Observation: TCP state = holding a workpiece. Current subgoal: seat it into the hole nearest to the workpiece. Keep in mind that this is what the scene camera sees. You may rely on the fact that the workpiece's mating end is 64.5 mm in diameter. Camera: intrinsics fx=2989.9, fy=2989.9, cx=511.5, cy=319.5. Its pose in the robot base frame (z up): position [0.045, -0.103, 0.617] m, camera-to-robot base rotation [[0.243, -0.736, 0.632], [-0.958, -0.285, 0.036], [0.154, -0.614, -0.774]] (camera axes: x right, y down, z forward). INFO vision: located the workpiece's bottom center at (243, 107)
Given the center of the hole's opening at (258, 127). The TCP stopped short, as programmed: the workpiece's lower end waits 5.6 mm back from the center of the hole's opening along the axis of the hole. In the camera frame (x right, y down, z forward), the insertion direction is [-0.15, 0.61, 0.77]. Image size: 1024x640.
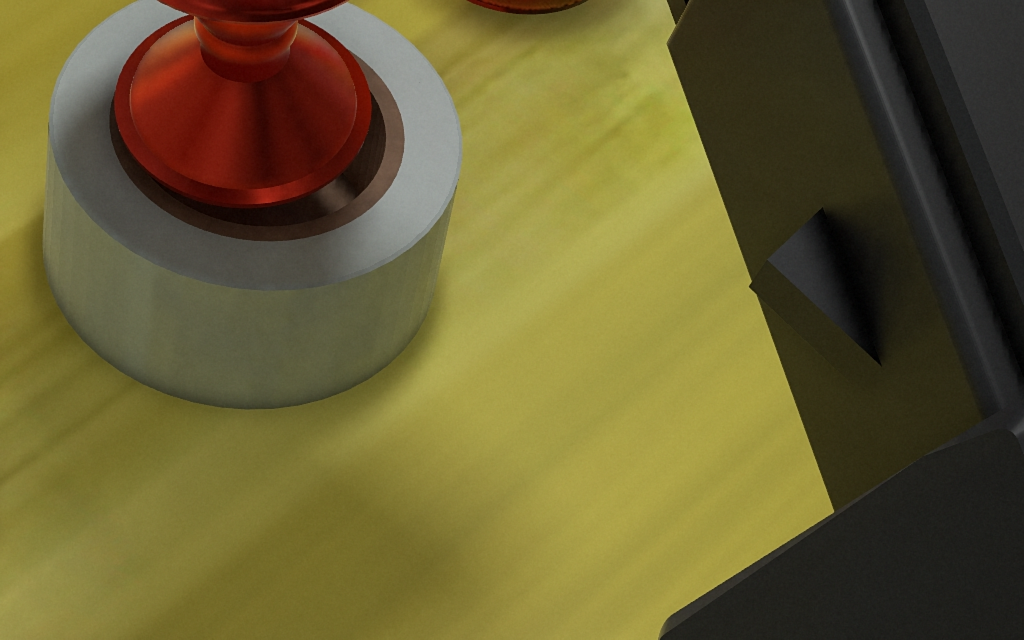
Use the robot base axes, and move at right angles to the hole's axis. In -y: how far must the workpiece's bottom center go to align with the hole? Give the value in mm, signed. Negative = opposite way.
4.4
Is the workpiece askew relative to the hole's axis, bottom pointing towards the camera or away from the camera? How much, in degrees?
3° away
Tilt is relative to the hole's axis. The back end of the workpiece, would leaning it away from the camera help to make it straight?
Yes
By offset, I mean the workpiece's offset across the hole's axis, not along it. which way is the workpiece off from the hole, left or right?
left
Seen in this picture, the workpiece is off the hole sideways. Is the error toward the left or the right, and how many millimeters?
Toward the left, 4.3 mm
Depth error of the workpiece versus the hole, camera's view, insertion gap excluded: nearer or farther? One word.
farther
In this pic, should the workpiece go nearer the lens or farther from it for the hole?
Nearer
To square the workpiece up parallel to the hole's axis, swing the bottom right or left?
left
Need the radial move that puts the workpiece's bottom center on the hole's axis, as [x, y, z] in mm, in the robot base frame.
[0.1, -4.4, 0.0]
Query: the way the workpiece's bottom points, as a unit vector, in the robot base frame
[0.06, -0.05, -1.00]
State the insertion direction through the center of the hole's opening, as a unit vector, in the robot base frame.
[0.00, 0.00, -1.00]
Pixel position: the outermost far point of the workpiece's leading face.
(255, 12)
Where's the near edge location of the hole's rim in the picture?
(245, 225)
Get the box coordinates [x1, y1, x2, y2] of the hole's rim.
[129, 33, 385, 226]
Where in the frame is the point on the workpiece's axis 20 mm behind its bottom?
(244, 56)
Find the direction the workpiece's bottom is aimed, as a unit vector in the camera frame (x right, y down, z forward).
[-0.09, 0.58, 0.81]
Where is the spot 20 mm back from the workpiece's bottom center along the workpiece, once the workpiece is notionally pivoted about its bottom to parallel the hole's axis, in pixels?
(250, 53)
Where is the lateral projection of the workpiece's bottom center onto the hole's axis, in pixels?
(260, 112)
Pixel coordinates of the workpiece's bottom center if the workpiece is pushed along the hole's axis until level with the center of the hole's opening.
(241, 122)
